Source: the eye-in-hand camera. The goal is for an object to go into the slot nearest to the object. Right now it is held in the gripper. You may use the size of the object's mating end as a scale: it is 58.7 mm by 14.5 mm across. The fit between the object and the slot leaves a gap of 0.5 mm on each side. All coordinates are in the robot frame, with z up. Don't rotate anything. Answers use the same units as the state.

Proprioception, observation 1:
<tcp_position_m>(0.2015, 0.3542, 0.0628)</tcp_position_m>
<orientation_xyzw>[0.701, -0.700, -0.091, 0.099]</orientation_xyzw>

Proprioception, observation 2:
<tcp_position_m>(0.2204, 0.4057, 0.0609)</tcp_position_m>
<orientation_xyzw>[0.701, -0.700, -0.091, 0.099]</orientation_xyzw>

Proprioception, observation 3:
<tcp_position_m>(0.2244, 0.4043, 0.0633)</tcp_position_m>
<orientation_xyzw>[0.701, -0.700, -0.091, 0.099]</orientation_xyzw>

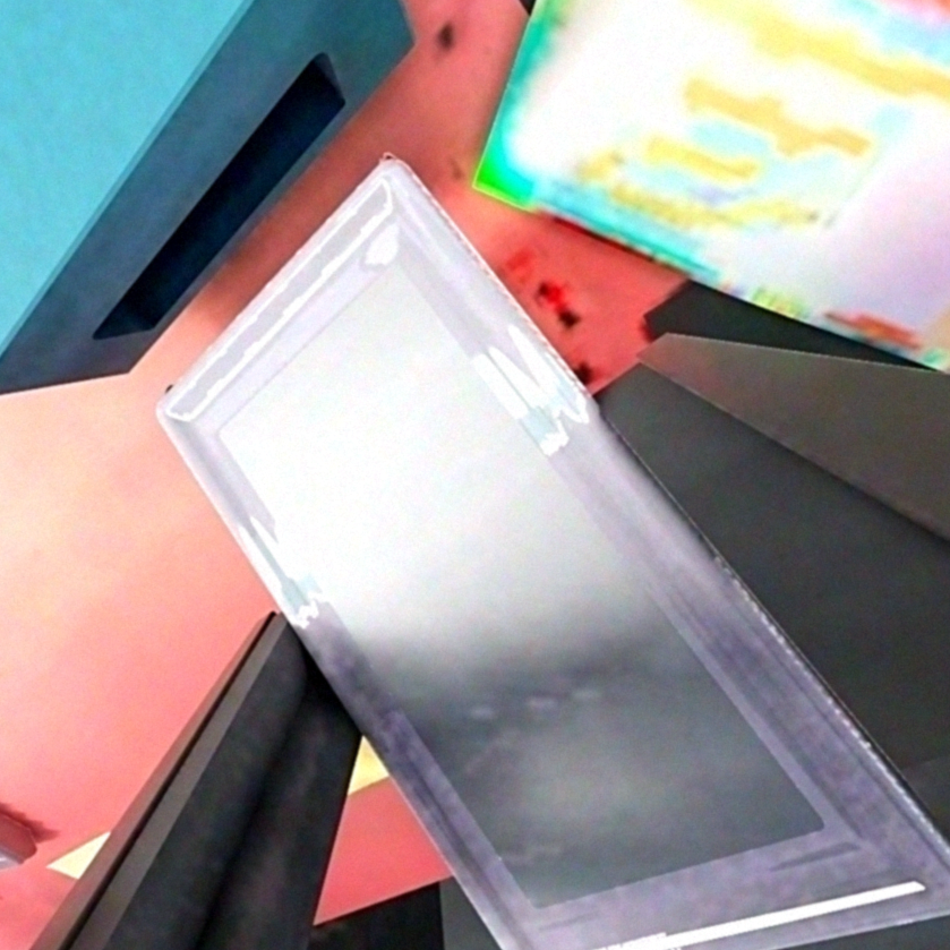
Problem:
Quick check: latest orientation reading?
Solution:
[0.701, -0.700, -0.091, 0.099]

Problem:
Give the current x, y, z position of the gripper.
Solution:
(0.2244, 0.4043, 0.0633)

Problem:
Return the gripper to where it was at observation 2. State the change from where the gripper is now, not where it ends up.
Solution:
(-0.0040, 0.0014, -0.0024)
